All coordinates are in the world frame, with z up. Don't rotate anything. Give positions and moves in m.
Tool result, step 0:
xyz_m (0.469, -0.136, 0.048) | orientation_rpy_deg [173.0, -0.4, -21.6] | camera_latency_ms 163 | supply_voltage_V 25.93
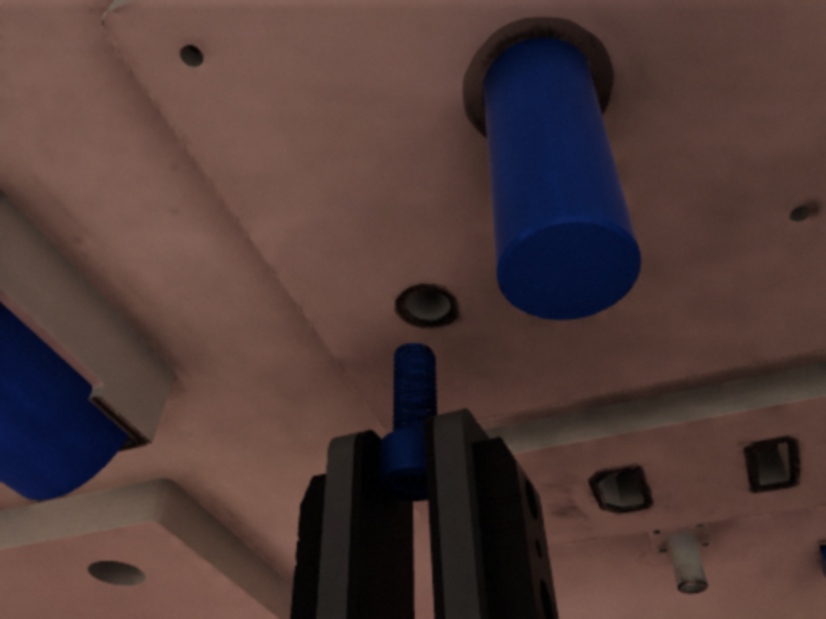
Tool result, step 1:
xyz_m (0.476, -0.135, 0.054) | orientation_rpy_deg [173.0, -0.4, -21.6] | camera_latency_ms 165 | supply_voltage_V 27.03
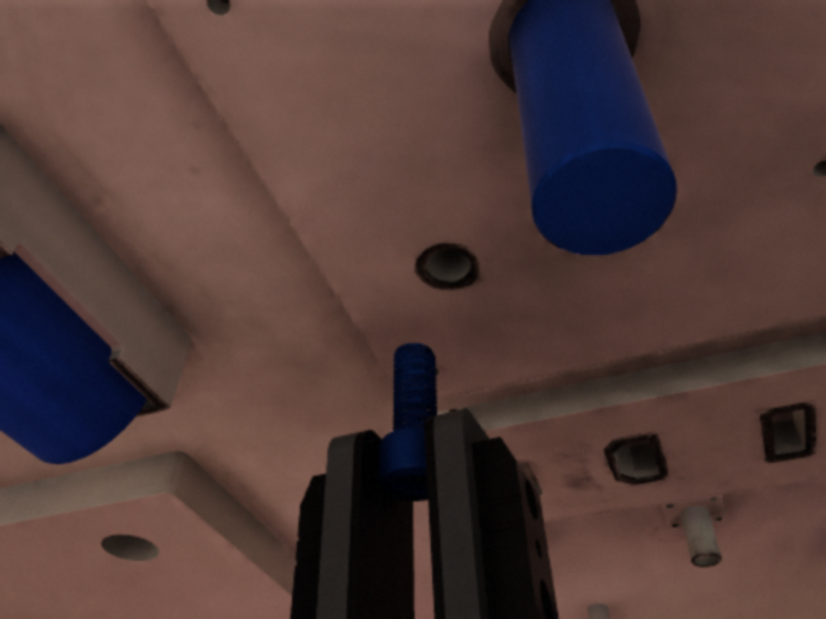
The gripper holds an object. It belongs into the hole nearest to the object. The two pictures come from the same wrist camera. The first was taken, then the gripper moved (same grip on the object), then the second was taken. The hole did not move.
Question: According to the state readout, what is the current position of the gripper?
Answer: (0.476, -0.135, 0.054)
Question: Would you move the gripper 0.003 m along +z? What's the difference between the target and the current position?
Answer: (0.000, 0.000, 0.003)
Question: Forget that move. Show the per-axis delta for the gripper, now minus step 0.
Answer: (0.007, 0.001, 0.006)
